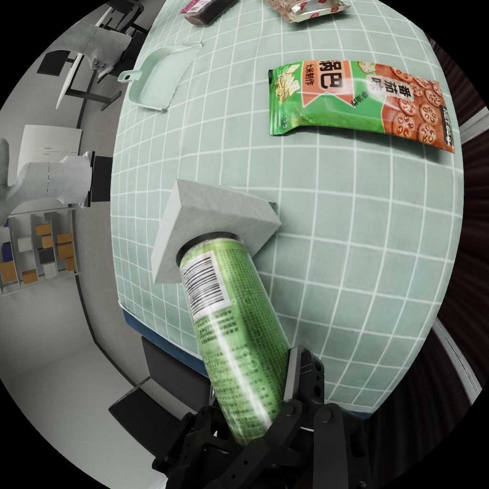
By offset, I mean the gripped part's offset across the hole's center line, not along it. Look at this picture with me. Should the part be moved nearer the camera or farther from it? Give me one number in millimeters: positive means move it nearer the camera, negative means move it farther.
-2.7 mm
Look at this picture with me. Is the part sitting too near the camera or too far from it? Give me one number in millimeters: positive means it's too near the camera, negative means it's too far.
+2.7 mm
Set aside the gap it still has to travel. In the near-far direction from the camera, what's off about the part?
It's too near the camera.
